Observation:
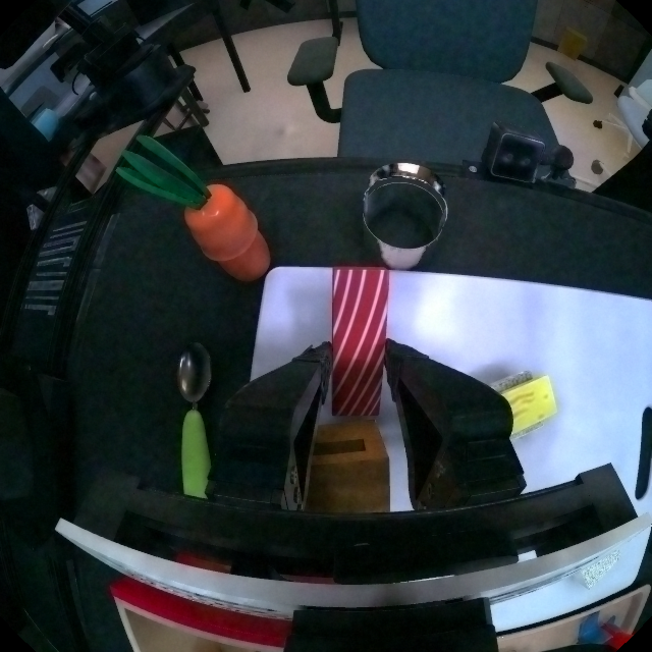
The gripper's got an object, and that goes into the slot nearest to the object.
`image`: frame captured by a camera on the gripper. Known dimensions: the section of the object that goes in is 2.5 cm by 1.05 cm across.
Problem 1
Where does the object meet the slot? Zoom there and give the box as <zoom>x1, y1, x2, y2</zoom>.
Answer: <zoom>210, 180, 490, 460</zoom>
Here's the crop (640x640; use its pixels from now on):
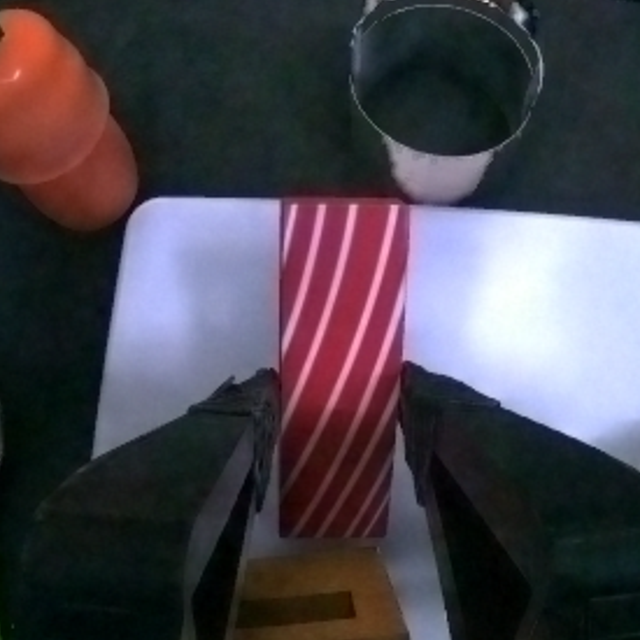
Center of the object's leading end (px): (330, 527)
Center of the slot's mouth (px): (288, 610)
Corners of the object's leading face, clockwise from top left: (276, 516), (378, 513), (386, 538), (278, 542)
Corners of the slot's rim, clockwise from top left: (224, 602), (350, 590), (357, 617), (220, 630)
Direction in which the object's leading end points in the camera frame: [0.00, 0.95, 0.32]
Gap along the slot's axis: 6.2 mm
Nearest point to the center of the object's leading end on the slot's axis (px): (285, 583)
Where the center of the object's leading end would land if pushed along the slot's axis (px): (332, 551)

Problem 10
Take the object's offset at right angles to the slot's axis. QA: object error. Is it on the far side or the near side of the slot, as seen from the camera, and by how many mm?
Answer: Far side, 27.2 mm

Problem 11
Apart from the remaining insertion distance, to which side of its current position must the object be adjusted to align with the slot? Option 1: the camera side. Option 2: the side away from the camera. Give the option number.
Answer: 1

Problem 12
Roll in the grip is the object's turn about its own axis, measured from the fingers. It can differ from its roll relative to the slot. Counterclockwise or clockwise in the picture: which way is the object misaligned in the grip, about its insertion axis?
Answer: counterclockwise

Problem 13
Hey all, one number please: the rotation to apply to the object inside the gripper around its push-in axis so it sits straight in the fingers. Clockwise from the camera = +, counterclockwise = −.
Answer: 5°

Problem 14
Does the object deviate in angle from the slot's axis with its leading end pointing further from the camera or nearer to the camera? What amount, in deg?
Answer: Further, 13°

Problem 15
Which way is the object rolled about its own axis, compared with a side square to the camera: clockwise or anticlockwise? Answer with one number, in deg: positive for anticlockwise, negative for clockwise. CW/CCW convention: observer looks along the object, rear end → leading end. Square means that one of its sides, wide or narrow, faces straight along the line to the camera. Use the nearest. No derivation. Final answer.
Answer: +9

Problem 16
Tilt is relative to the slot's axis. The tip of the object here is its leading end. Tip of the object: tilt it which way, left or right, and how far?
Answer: 6° to the right

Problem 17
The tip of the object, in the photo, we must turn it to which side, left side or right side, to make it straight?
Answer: right
